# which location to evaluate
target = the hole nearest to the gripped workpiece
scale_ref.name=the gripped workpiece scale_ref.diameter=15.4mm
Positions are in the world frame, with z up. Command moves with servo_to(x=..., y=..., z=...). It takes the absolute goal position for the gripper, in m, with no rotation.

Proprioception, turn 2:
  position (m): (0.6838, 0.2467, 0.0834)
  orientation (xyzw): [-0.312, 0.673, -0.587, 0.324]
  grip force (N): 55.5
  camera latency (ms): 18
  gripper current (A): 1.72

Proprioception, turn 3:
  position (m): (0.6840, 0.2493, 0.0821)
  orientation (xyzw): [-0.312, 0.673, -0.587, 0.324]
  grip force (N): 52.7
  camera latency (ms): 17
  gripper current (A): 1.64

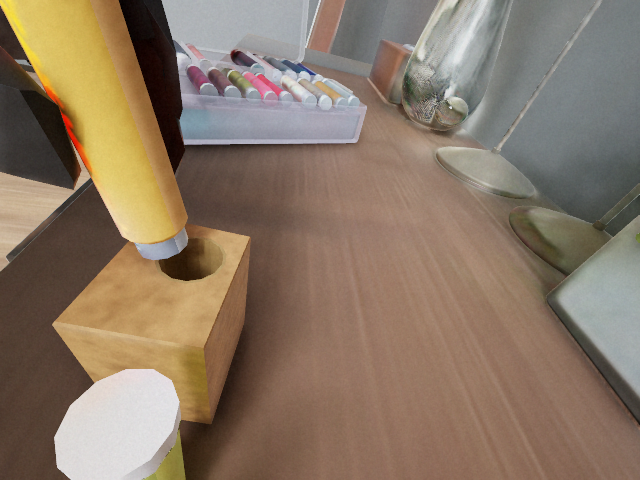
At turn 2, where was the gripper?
(0.6838, 0.2467, 0.0834)

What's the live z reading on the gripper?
0.0821

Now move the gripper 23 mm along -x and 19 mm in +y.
servo_to(x=0.6610, y=0.2683, z=0.0821)

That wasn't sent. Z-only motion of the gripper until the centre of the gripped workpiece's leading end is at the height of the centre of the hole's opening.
servo_to(x=0.6840, y=0.2493, z=0.0805)
